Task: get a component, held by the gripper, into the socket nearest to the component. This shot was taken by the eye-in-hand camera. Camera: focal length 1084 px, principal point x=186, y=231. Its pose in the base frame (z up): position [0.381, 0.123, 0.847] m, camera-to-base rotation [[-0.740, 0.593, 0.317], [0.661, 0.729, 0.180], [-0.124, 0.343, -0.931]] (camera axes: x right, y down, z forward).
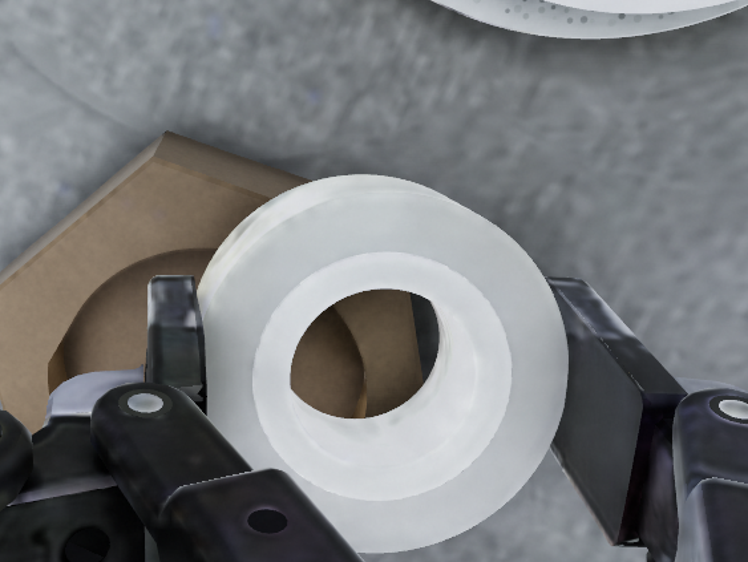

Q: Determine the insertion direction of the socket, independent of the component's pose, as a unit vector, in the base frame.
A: [0.00, 0.00, -1.00]
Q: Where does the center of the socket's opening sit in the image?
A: x=204, y=391
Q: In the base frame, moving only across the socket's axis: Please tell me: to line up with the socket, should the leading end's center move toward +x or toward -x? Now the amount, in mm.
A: +x, 28.9 mm
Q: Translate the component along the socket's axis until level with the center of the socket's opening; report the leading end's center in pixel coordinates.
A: x=349, y=313
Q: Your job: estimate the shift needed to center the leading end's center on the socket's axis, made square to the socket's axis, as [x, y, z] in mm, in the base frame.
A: [28.9, -4.0, 0.0]
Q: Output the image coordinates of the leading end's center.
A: x=350, y=340
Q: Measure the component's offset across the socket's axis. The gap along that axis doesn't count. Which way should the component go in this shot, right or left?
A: It should go left.
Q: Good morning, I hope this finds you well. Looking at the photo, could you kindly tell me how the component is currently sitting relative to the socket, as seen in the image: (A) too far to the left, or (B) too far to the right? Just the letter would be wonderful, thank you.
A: B
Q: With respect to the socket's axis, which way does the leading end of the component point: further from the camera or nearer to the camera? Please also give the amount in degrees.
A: further, 11°
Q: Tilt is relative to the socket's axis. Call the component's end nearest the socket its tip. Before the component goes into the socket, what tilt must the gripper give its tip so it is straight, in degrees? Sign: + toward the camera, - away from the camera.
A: +11°
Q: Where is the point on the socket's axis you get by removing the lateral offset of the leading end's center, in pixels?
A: x=197, y=421
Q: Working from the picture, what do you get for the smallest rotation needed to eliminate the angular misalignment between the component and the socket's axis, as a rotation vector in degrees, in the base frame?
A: [-2, 13, 0]
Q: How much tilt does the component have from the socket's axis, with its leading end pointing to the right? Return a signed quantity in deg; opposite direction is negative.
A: -8
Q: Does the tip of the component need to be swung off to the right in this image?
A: Yes.
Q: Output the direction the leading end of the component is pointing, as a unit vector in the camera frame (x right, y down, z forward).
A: [-0.03, -0.18, 0.98]
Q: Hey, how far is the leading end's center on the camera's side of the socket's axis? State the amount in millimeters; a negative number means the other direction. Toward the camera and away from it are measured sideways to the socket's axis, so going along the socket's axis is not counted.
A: 17.9
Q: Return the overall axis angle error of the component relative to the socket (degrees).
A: 13°
